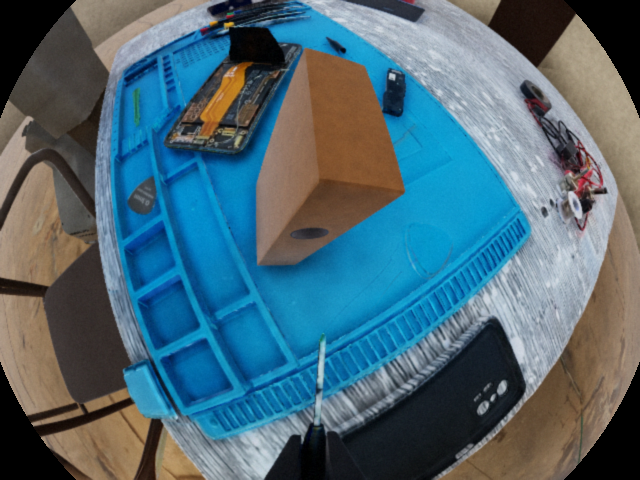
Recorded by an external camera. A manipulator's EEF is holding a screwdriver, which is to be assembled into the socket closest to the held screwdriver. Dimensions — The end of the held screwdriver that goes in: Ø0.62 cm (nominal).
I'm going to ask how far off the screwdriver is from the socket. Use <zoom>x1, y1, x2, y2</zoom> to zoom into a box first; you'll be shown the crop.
<zoom>170, 180, 460, 470</zoom>
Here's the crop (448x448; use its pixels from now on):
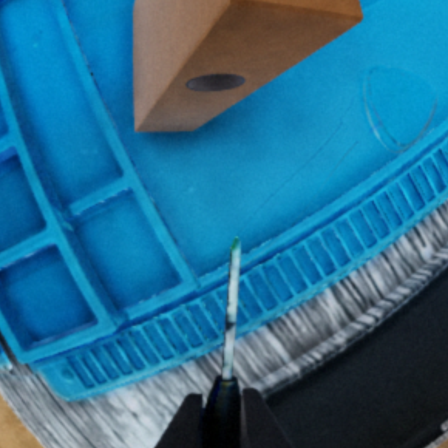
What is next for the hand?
Swing the screwdriver's rear end 9° right and 7° farther from the camera, pivoting on its leading end. Move the screwdriver 4.0 mm closer to the camera. Then slide it straight in.
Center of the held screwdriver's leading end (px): (236, 236)
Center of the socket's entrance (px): (215, 83)
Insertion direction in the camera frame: [-0.09, -0.96, 0.26]
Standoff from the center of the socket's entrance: 33.7 mm
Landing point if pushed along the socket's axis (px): (223, 87)
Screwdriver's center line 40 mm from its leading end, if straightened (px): (252, 391)
